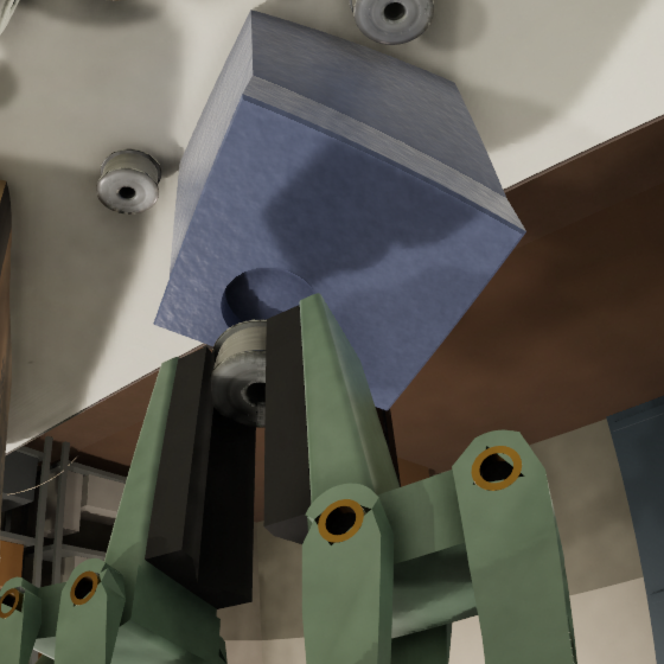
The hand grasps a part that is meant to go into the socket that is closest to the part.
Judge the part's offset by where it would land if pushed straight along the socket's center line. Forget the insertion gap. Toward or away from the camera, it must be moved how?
Away from the camera

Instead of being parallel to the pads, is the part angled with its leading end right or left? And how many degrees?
0 degrees

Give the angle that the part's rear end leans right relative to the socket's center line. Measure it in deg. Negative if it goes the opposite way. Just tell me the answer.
4

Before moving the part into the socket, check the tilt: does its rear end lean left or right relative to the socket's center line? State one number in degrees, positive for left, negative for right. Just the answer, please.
-4

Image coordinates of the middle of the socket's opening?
(270, 309)

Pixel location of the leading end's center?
(261, 357)

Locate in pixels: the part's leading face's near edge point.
(267, 317)

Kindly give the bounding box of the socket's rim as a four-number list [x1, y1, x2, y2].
[220, 267, 319, 348]

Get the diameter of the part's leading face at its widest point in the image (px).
99

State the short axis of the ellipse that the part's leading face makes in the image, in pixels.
75

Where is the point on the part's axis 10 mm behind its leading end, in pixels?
(260, 388)

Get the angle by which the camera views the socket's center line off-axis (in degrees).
36

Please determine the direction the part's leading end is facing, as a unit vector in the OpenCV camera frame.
[0.00, -0.67, 0.75]

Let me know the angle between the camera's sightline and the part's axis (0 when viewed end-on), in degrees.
40

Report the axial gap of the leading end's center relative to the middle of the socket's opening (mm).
20.4

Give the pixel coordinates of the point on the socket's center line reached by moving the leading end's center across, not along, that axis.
(262, 363)

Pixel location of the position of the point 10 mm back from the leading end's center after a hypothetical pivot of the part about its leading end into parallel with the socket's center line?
(256, 388)

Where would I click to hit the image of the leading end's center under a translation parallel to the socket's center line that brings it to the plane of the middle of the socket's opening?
(269, 304)

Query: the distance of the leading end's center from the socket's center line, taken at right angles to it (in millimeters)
1.8

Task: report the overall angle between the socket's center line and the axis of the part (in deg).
4
